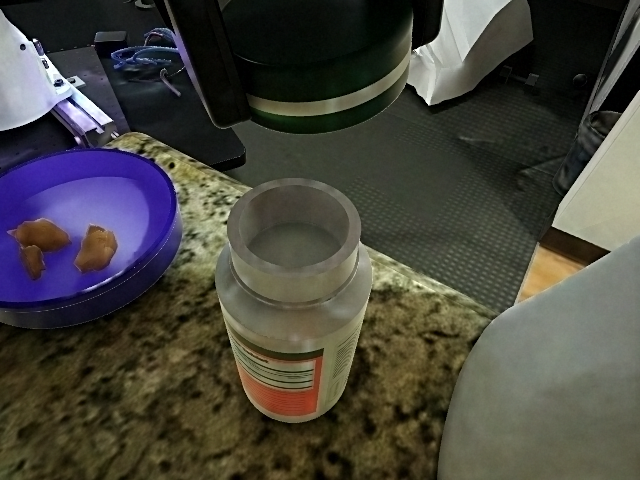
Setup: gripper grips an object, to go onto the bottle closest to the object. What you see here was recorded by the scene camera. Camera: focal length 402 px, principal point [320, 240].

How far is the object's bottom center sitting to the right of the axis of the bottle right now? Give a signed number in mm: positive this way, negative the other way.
+4.9
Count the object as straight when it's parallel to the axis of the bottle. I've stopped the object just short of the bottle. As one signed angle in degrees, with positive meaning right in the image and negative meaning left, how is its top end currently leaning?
-9°
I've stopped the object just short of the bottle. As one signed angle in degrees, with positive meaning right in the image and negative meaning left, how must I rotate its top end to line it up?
9°
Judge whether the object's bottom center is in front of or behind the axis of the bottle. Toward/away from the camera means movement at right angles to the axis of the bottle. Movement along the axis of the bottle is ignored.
behind
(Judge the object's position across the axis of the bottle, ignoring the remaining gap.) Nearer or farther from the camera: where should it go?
nearer
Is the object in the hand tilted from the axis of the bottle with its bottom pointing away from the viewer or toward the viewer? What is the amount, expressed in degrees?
7 degrees away
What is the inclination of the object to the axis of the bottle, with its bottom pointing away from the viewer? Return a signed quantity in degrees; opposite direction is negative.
+7
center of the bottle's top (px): [294, 222]
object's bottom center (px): [317, 73]
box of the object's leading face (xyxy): [230, 24, 409, 135]
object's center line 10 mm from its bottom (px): [312, 29]
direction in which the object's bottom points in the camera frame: [0.12, 0.55, 0.83]
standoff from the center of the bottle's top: 39.0 mm
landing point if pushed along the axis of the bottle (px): [312, 199]
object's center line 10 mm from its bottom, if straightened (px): [320, 26]
